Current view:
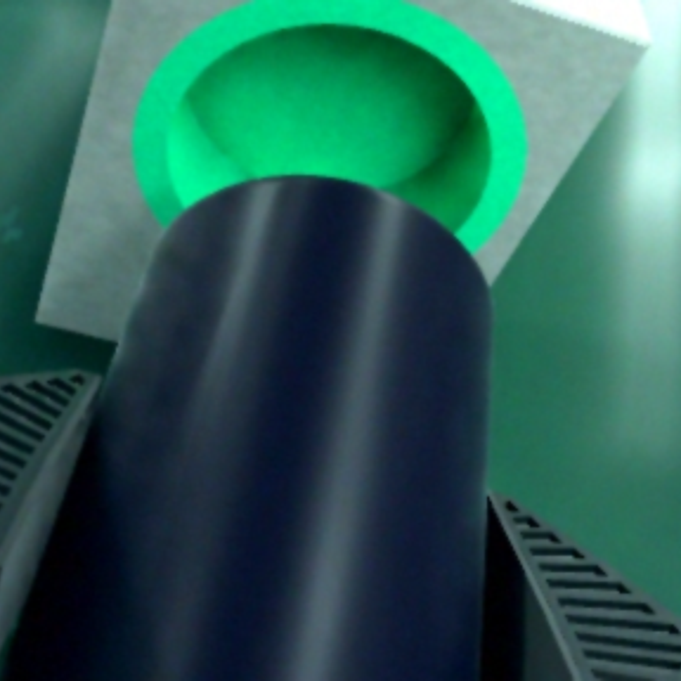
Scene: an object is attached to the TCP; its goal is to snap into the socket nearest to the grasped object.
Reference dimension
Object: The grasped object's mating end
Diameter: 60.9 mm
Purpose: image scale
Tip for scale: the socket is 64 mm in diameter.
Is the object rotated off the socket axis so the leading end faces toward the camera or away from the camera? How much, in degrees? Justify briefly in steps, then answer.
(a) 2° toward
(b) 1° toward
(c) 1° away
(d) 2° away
If it were straight, the object would be seen about 47° from end-on
It's seen about 45° from end-on
Its rear end leans 47 - 45 = 2° toward the camera, so its leading end points away from the camera
Final answer: d
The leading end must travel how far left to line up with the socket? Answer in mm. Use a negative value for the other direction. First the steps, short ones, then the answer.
Leading end at [317, 312], socket at [328, 165]
Gap along the axis ≈ 41.0 mm
Pushed straight in, it lands at [323, 162]
Its miss has a component of 5.3 px left
Scale that way ≈ 5.04 px/mm
Offset = 5.3 / 5.04 = 1.1 mm
Final answer: -1.1
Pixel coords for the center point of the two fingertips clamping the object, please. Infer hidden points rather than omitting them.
[271, 499]
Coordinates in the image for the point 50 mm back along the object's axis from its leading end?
[269, 554]
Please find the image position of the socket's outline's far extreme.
[324, 279]
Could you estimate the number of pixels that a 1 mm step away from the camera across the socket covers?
4.0
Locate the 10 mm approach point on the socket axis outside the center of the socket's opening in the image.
[327, 198]
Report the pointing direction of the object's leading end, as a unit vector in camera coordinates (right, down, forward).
[0.15, -0.71, 0.69]
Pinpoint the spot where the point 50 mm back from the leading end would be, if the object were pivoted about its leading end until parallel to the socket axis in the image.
[308, 563]
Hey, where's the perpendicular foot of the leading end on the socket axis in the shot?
[323, 315]
